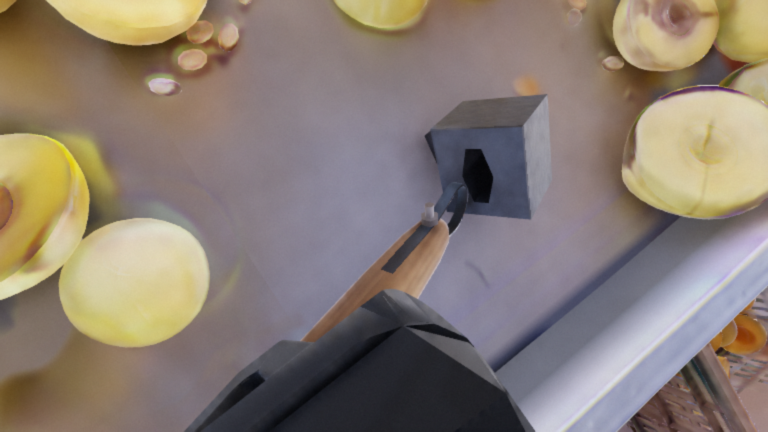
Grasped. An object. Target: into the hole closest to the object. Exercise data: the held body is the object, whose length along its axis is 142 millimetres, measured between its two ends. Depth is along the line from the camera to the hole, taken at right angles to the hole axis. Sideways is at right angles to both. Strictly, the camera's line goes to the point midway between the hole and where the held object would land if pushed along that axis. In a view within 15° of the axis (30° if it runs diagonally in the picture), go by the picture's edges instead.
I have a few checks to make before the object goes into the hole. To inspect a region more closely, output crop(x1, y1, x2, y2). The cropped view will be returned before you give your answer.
crop(310, 70, 530, 290)
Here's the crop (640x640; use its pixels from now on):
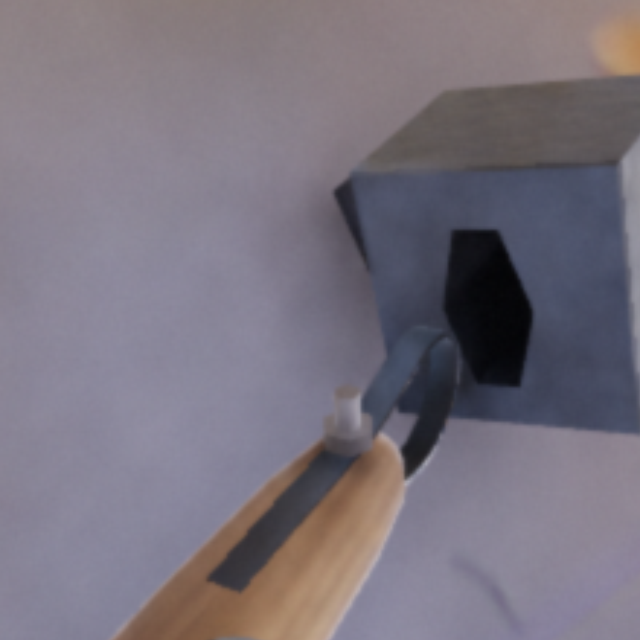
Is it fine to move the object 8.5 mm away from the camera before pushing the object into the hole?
Not yet. That move goes the wrong way. Shift the object 8.5 mm towards the camera. Then push it straight in.
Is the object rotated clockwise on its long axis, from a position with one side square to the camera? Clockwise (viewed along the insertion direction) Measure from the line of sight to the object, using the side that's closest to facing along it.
No
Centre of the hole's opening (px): (487, 310)
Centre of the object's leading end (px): (446, 360)
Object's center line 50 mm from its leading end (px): (266, 590)
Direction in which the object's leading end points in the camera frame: [0.52, -0.53, 0.66]
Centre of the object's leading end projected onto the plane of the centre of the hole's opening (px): (455, 350)
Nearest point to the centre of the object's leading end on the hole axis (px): (478, 320)
